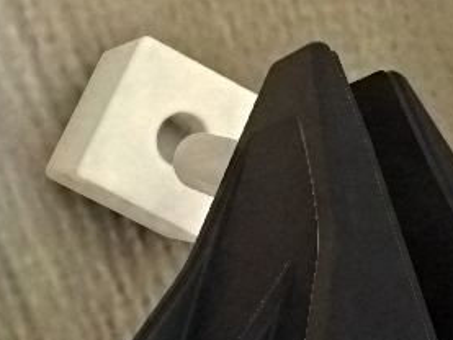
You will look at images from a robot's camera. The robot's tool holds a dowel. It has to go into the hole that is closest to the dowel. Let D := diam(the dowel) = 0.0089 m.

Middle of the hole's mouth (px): (183,139)
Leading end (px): (199,160)
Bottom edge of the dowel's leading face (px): (200,189)
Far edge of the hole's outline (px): (210,138)
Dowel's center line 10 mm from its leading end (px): (220,167)
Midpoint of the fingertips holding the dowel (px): (335,66)
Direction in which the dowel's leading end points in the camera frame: [-0.36, -0.01, 0.93]
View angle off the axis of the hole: 19°
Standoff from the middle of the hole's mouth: 27.5 mm
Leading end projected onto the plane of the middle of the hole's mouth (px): (147,162)
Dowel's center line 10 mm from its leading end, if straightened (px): (223,160)
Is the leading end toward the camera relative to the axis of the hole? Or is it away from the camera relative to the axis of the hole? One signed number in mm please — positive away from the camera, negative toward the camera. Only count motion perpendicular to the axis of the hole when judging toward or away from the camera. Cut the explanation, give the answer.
-7.1
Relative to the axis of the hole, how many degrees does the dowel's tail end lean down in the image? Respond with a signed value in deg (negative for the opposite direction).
6
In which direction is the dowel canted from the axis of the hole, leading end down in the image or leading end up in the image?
Up
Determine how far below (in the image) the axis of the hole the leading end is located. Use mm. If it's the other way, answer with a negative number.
3.6
